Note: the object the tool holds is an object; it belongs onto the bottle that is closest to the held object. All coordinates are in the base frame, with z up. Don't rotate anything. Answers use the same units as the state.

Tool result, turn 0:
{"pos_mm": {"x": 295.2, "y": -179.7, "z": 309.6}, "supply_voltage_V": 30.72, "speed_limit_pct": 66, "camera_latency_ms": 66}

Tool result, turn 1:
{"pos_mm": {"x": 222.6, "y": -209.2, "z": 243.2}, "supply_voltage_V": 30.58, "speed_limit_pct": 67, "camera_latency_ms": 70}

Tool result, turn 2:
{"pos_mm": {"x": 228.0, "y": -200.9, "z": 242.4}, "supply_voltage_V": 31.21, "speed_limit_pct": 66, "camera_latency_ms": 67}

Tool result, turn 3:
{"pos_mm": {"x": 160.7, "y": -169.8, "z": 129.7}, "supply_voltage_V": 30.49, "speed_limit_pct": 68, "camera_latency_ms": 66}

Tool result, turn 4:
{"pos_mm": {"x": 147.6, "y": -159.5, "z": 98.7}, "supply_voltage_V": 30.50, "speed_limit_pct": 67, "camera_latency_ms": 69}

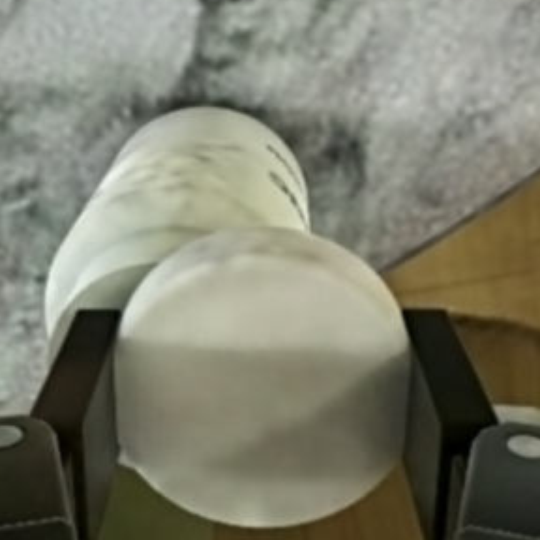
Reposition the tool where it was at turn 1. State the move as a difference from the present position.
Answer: {"x": 75.0, "y": -49.7, "z": 144.5}
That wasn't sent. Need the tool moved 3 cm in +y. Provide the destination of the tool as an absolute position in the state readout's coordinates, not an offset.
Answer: {"x": 147.6, "y": -129.5, "z": 98.7}
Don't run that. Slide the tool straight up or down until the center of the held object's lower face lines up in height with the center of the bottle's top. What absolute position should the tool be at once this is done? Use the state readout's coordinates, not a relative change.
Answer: {"x": 147.6, "y": -159.5, "z": 94.1}
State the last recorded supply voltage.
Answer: 30.50 V
